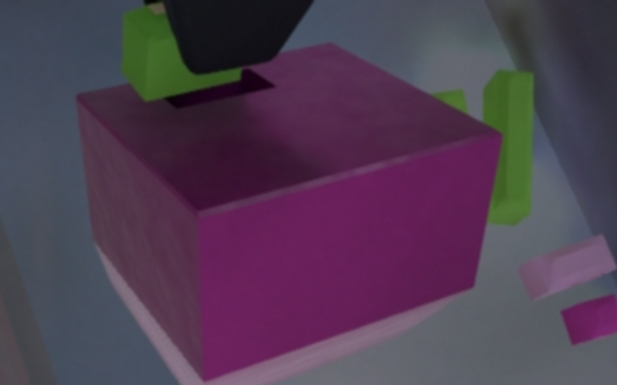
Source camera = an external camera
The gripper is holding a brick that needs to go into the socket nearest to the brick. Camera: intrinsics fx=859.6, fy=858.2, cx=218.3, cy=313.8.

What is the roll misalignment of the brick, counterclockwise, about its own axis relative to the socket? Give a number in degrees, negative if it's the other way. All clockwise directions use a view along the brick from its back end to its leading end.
3
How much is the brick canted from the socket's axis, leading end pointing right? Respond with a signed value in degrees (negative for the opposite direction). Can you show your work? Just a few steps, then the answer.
Leading end at [181, 76]
10 mm back along its center line: [186, 15]
If it were straight, that would be at [178, 9]
The difference has a component of 8.4 px right
At about 6.96 px/mm, that's 8.4 / 6.96 = 1.2 mm
Its back end leans asin(1.2 / 10) = 7° that way, so its leading end points left
So: -7
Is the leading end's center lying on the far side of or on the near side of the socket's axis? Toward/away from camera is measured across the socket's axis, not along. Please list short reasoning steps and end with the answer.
Leading end at [181, 76], socket at [214, 87]
Gap along the axis ≈ 4.0 mm
Pushed straight in, it lands at [182, 101]
Its miss has a component of 12.8 px to the near side
Scale that way ≈ 2.47 px/mm
Offset = 12.8 / 2.47 = 5.2 mm
So: Near side
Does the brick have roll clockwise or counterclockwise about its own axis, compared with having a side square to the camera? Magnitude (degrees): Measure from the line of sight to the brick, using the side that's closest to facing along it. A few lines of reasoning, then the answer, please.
Across its leading end, its midline runs from [133, 86] to [227, 66]
Square to the camera, that would run from [128, 70] to [234, 82]
So it's rolled about 31° counterclockwise
So: Counterclockwise, 31 degrees
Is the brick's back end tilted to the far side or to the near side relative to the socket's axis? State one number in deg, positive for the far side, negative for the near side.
-12
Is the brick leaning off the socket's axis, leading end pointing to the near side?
No
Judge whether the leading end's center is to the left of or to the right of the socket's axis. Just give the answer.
Left
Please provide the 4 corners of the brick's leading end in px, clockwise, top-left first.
[121, 72], [214, 52], [240, 80], [145, 101]
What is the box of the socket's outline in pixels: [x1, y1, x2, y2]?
[151, 68, 277, 109]
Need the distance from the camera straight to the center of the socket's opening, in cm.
14.1 cm
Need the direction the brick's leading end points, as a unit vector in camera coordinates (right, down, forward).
[-0.11, 0.66, 0.74]
